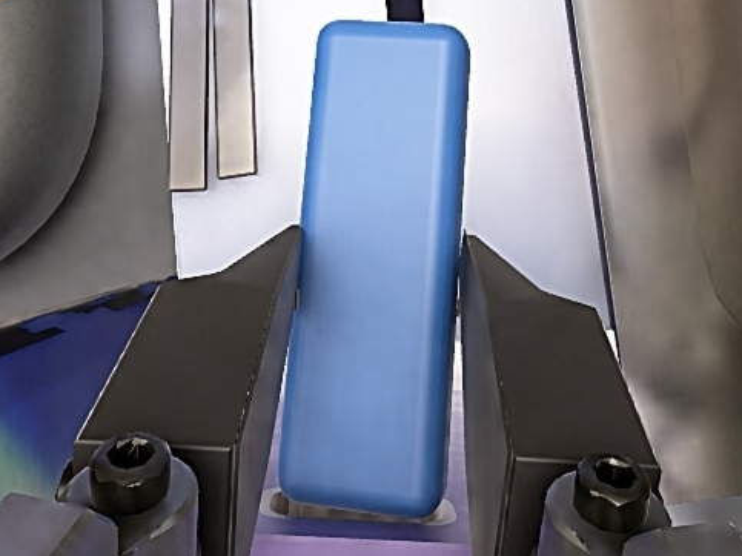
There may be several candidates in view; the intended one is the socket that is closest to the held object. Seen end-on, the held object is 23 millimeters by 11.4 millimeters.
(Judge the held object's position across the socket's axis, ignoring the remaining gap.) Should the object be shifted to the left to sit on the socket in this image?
Yes
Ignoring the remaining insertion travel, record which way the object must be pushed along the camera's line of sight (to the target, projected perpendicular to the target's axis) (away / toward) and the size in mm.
Away, 2.0 mm
